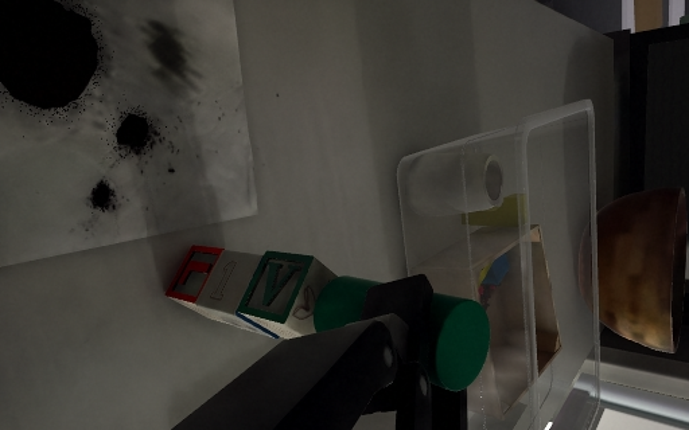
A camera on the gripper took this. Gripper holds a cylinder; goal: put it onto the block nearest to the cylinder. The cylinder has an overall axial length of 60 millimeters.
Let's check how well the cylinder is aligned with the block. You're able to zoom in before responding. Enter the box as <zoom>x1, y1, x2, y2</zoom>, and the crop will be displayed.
<zoom>220, 140, 510, 430</zoom>
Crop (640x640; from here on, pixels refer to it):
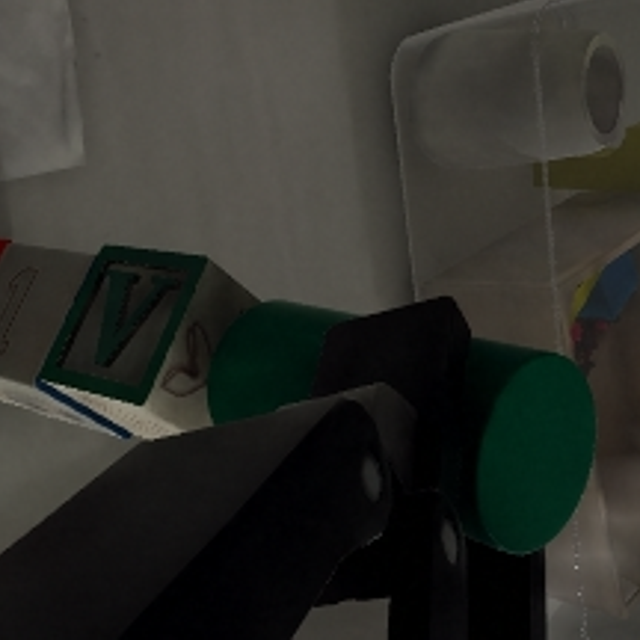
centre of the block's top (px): [224, 363]
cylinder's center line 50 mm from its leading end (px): [481, 442]
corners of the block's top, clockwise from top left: [210, 255], [293, 326], [238, 466], [142, 406]
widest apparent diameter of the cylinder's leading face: 157 px
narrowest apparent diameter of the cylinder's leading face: 114 px
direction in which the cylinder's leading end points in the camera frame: [-0.64, -0.04, 0.76]
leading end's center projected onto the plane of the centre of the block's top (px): [235, 369]
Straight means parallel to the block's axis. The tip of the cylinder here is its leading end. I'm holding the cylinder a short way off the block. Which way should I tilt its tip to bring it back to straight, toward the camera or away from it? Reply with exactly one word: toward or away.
toward
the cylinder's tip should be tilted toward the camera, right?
yes
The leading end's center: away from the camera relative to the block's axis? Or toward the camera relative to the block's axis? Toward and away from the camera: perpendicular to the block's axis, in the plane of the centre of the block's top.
away
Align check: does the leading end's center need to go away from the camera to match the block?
no
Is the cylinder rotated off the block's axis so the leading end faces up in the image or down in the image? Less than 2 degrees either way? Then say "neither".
up
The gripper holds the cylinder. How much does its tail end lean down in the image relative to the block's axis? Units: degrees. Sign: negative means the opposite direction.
3.4
